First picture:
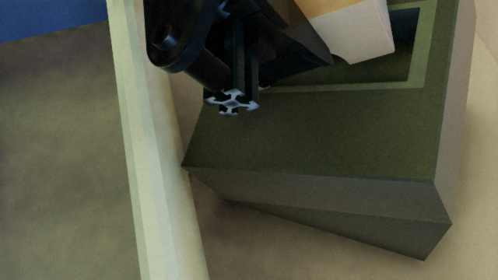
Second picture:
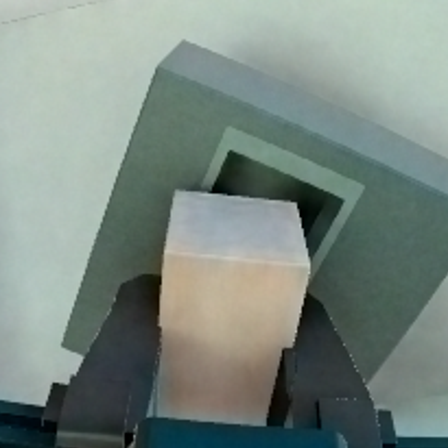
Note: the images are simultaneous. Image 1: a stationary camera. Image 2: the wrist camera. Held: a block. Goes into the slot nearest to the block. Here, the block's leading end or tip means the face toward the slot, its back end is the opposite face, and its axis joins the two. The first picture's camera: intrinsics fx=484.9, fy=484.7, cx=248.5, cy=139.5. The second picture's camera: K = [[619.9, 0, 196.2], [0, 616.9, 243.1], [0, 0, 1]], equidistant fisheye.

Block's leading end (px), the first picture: (306, 43)
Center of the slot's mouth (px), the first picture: (327, 50)
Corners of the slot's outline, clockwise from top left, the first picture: (265, 25), (420, 6), (407, 81), (244, 88)
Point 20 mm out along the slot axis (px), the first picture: (306, 13)
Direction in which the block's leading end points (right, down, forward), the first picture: [0.46, 0.37, 0.81]
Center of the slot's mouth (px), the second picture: (238, 273)
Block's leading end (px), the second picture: (222, 299)
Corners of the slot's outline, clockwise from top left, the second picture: (229, 149), (345, 199), (244, 373), (147, 335)
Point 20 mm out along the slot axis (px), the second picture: (229, 319)
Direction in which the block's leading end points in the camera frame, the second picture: [0.04, -0.49, 0.87]
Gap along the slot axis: 0.34 cm
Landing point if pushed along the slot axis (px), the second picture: (223, 292)
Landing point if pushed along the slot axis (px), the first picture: (310, 48)

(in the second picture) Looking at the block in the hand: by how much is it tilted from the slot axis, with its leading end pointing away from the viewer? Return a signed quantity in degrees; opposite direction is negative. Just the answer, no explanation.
+1.0

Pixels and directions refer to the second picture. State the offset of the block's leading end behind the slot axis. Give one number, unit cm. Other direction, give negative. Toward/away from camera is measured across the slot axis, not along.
+0.66

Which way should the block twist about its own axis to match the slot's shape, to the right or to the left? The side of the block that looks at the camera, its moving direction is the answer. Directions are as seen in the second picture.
Right

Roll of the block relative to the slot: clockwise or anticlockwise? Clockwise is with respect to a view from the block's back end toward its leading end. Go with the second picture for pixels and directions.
Anticlockwise

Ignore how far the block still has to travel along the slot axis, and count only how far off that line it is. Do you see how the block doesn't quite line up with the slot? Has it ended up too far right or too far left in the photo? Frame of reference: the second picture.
It's ended up too far left.

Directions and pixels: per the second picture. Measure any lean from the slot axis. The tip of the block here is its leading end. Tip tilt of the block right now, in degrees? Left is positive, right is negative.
+6.7°

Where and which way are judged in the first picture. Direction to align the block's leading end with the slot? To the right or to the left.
Right

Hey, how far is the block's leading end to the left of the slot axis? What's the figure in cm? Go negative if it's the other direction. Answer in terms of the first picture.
+0.50
